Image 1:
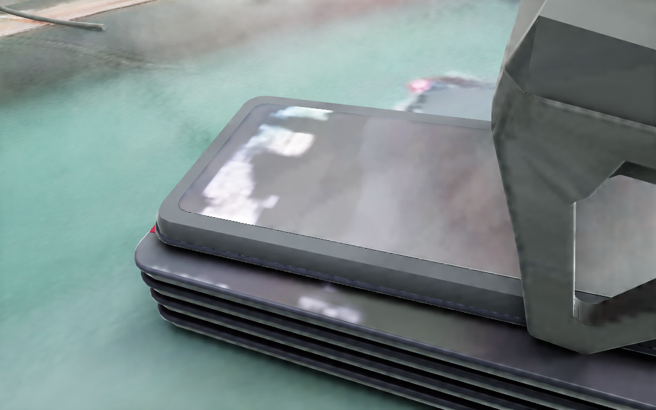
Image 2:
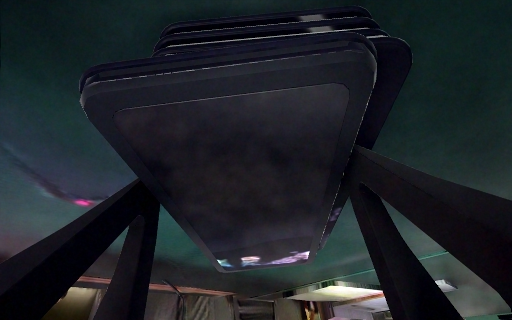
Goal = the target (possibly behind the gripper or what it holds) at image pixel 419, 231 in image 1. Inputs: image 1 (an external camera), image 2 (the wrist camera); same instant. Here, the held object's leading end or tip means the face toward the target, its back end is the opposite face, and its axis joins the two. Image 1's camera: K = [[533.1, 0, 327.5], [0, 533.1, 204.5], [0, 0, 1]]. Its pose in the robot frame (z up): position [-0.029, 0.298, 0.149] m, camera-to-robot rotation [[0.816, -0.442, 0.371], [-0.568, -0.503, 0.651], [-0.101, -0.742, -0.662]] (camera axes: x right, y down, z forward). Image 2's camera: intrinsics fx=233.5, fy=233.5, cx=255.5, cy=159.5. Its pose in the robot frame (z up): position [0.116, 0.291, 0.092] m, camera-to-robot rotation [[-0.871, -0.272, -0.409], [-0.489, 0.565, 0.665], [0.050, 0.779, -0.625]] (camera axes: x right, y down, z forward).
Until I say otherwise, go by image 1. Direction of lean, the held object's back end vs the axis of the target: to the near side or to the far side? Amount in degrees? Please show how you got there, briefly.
If it were straight, the held object would be seen about 48° from end-on
It's seen about 47° from end-on
Its back end leans 48 - 47 = 1° to the near side, so its leading end points to the far side
So: near side, 1 degree
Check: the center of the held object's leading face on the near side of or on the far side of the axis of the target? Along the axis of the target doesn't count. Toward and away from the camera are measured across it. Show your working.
Image 1: leading end at [439, 204], target at [419, 231]
Image 2: leading end at [255, 210], target at [275, 207]
Let g be the gap along the axis, d the offset away from image 1's camera, and s the offset to the right in image 1
s ≈ 5.8 mm
In image 1 it looks 8.5 mm out along the axis: 0.71 g + 0.71 d - 0.02 s = 8.5
In image 2 it looks -10.4 mm across the axis (right is positive): -0.99 d - 0.17 s = -10.4
Solving: g = 2.6 mm, d = 9.5 mm
So: far side
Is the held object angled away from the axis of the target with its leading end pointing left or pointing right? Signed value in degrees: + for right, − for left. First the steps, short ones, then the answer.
Leading end at [439, 204]
10 mm back along its center line: [440, 179]
If it were straight, that would be at [440, 179]
The difference has a component of 0.1 px right
At about 3.46 px/mm, that's 0.1 / 3.46 = 0.0 mm
Its back end leans asin(0.0 / 10) = 0° that way
So: 0
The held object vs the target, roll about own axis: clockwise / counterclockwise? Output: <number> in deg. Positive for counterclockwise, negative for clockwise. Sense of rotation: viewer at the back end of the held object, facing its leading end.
2
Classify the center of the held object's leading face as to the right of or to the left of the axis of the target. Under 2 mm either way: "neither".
right
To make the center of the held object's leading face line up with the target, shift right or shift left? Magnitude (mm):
left, 5.8 mm
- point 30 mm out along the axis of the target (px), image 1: [420, 150]
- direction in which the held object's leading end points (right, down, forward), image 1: [0.10, 0.73, 0.68]
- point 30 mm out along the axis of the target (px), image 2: [282, 267]
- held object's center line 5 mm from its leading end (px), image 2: [256, 219]
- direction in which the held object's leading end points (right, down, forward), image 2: [-0.07, -0.77, 0.63]
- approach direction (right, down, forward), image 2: [-0.05, -0.78, 0.62]
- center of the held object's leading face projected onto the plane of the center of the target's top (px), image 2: [255, 205]
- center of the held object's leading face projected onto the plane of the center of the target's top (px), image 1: [439, 210]
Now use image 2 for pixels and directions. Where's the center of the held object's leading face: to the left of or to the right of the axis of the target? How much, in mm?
left, 10.6 mm
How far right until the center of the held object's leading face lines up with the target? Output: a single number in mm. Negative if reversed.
10.6
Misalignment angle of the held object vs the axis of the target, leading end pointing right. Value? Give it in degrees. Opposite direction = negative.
-1
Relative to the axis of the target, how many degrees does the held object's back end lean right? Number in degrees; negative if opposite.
1
